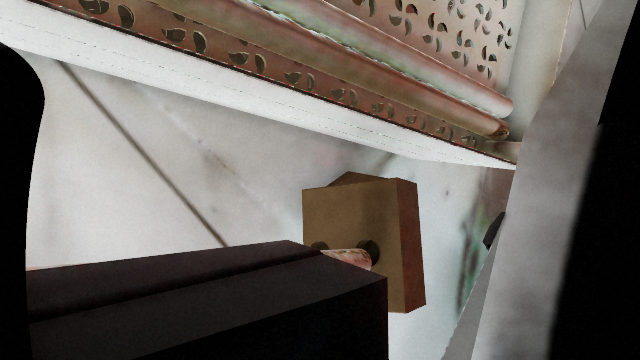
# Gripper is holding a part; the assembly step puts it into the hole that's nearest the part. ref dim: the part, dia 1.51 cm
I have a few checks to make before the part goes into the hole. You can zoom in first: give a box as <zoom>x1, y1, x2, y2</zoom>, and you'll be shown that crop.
<zoom>320, 210, 420, 310</zoom>
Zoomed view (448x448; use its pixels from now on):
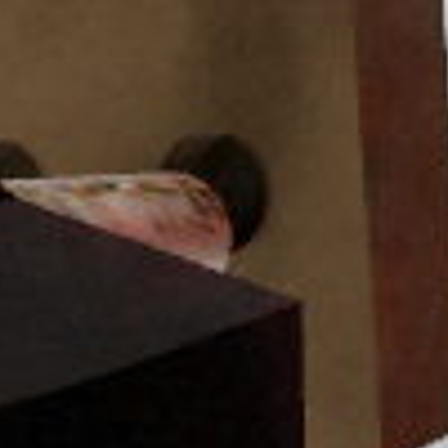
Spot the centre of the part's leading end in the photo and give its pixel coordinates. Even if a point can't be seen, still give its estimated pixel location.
(176, 234)
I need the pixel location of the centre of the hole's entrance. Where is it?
(210, 192)
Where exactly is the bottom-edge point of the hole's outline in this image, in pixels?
(218, 256)
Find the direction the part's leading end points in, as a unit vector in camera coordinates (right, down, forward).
[0.54, 0.12, 0.83]
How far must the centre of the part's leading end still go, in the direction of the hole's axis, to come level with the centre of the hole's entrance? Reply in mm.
13.9 mm
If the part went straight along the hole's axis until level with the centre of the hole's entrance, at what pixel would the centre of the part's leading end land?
(226, 228)
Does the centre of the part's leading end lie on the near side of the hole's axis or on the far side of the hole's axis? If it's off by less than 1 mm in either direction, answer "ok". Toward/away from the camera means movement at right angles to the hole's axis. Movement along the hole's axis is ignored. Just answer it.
near side
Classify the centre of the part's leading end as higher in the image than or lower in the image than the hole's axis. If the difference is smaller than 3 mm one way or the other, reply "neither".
lower
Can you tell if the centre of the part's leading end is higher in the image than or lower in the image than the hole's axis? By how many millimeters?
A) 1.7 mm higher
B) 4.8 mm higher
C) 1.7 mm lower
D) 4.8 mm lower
D
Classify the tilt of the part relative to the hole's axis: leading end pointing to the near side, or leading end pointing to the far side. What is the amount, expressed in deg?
1° to the far side
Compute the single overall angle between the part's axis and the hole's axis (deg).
1
